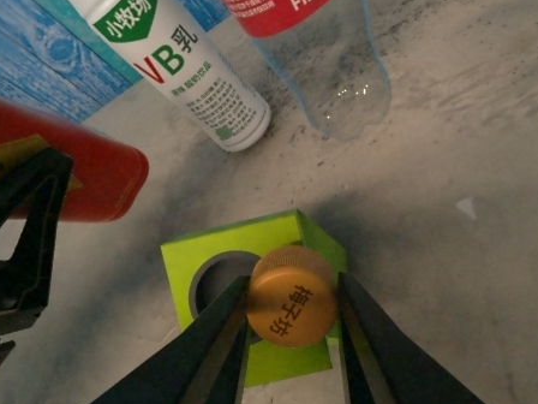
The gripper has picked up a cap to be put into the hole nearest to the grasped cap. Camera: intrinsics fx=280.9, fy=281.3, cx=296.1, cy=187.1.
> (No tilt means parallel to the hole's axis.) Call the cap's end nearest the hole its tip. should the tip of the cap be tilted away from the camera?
yes

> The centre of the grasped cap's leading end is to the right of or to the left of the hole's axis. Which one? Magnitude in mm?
18.3 mm right

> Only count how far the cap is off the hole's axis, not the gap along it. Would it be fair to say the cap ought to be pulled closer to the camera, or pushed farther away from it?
pushed

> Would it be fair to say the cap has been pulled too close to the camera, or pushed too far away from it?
pulled

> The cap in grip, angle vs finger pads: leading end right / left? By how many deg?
0 deg
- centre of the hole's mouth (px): (236, 298)
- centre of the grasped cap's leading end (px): (293, 283)
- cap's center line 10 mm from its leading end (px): (292, 300)
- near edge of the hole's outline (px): (249, 259)
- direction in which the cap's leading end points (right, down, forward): [0.02, -0.25, 0.97]
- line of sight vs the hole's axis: 26 deg
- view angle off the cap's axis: 33 deg
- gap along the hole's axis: 7.7 mm
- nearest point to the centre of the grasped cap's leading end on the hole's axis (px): (232, 307)
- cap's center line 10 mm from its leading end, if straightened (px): (292, 294)
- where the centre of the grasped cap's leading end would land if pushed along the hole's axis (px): (293, 275)
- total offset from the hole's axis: 24.0 mm
